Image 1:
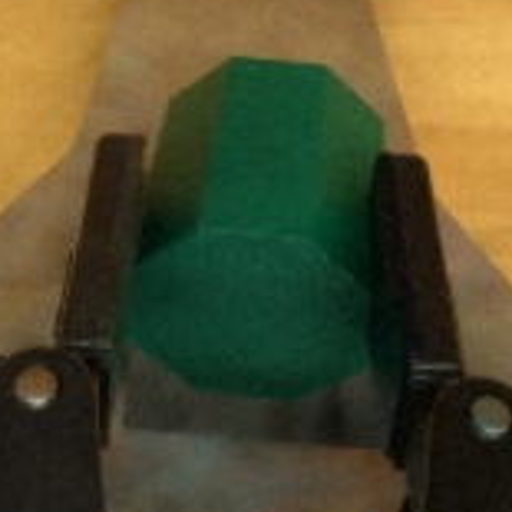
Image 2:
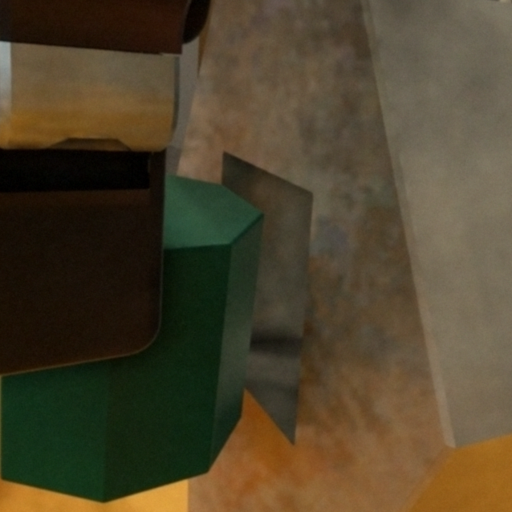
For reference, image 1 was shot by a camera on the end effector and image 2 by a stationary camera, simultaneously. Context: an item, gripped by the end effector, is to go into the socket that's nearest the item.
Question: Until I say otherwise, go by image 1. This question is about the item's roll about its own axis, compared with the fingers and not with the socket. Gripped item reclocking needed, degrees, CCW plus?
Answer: +6.1°

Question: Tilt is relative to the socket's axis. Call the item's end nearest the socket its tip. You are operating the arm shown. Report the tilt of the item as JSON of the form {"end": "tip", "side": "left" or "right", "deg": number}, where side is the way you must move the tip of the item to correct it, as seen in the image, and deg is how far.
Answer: {"end": "tip", "side": "left", "deg": 6.6}

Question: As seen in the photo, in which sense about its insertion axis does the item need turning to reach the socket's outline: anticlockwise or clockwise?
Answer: anticlockwise

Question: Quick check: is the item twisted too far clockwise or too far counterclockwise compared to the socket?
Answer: clockwise

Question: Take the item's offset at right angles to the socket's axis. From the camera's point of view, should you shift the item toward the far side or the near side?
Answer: The near side

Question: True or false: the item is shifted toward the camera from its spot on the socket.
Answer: False

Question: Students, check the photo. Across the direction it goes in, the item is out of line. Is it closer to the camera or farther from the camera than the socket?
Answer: Farther
